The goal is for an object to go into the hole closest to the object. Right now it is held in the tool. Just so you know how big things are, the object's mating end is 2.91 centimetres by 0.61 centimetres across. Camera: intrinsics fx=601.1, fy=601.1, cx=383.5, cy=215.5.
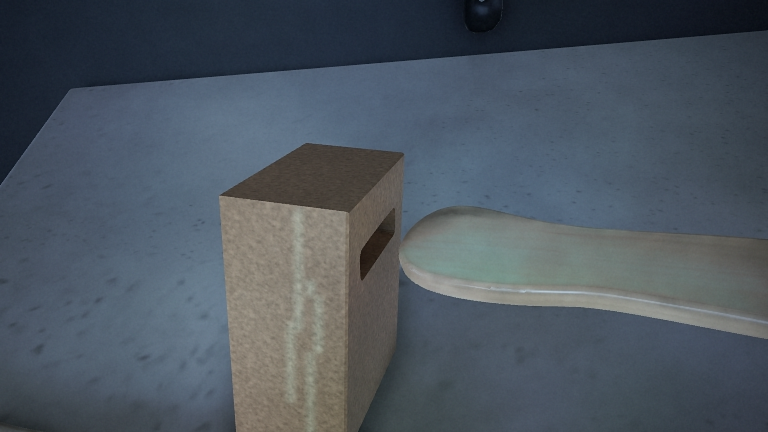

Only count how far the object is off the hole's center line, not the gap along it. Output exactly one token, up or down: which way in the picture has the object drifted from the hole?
up
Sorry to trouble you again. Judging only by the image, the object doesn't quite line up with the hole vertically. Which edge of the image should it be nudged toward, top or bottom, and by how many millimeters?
Bottom, 1.2 mm
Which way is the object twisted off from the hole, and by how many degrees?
Counterclockwise, 15°
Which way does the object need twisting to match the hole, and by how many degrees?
Clockwise, 15°
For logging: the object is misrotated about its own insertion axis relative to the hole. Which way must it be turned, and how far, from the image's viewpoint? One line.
clockwise 15 degrees
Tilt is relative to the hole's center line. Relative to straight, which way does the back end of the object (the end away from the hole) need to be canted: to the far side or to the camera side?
Far side
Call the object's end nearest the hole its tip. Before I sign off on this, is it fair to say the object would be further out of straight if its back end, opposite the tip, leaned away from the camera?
No
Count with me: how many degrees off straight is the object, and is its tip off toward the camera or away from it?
16 degrees, away from the camera.
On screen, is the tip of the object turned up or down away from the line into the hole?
down
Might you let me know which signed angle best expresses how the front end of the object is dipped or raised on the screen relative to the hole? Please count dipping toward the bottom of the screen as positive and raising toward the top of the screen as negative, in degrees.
+2°
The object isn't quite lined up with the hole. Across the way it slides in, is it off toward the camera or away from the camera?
away
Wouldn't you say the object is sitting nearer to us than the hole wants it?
No
